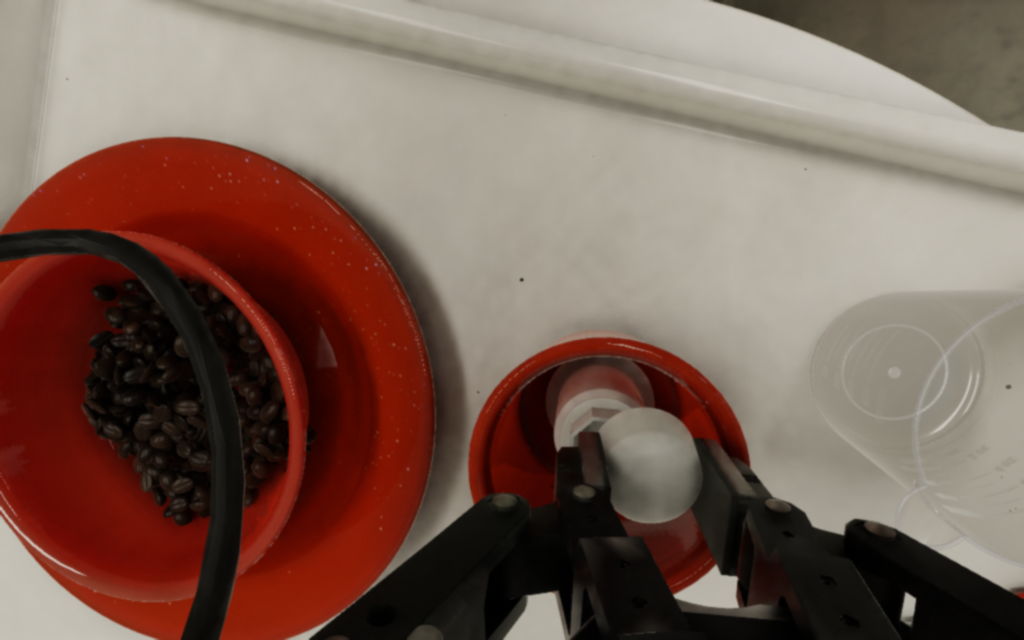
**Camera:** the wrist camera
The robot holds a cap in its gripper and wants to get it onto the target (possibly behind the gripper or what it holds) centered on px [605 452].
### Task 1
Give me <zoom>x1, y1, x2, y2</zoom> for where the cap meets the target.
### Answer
<zoom>490, 340, 730, 580</zoom>
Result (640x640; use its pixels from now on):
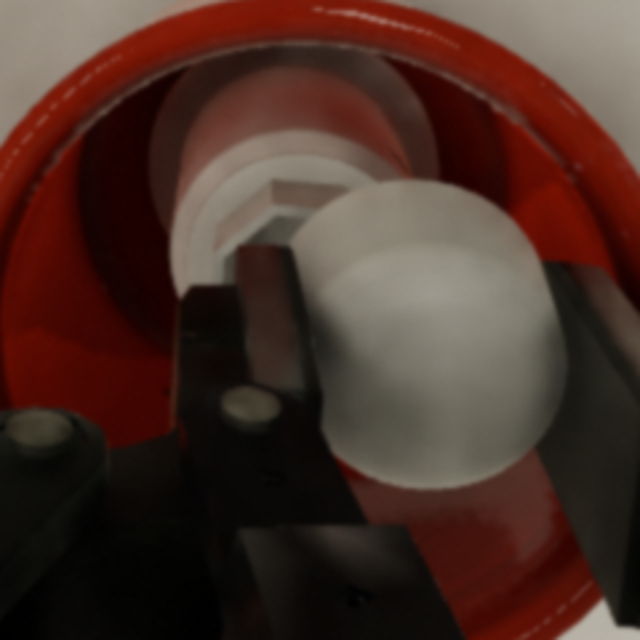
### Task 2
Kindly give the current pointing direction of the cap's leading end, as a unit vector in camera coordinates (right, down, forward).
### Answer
[0.09, -0.25, 0.96]
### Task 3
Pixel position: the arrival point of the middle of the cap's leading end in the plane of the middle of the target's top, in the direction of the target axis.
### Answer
(395, 264)
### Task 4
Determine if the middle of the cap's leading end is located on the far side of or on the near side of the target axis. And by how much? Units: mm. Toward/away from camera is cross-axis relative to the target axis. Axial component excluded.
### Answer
2.8 mm to the near side
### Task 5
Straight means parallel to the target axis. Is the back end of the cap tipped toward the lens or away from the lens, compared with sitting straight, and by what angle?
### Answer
Away from the lens, 9.1°
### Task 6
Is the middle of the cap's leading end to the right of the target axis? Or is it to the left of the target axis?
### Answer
Right
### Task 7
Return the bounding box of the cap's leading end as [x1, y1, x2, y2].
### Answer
[271, 180, 545, 423]
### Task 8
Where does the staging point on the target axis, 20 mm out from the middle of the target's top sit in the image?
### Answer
(314, 361)
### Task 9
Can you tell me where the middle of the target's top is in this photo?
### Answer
(307, 300)
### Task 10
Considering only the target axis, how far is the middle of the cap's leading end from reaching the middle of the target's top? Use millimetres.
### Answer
14.4 mm
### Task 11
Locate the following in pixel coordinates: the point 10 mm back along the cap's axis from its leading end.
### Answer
(422, 350)
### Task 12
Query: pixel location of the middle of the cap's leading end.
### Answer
(407, 305)
